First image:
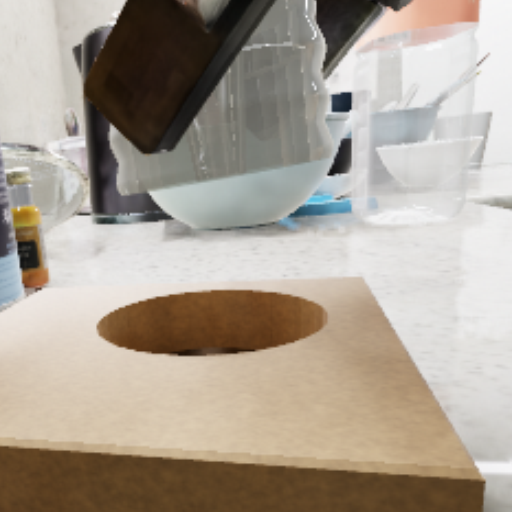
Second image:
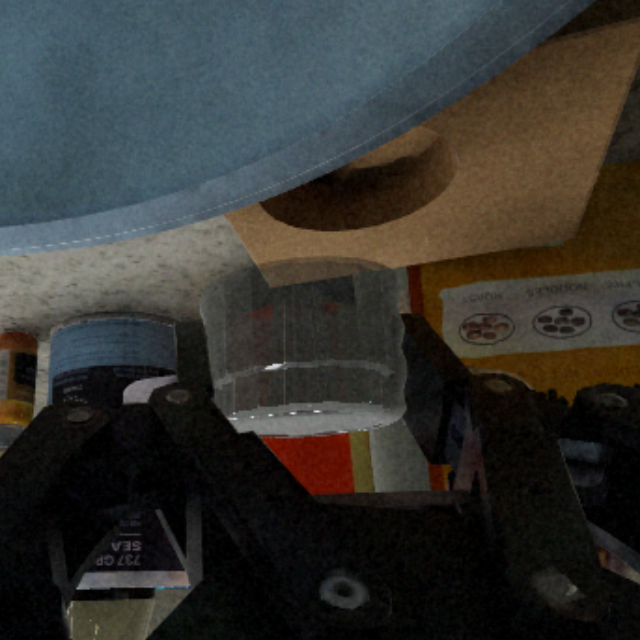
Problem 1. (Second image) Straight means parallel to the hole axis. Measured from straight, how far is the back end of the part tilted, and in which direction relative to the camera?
5°, away from the camera
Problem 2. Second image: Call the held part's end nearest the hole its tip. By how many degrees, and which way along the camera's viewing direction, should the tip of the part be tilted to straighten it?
5° away from the camera
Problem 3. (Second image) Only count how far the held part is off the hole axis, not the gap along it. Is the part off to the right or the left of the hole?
It's off to the left.
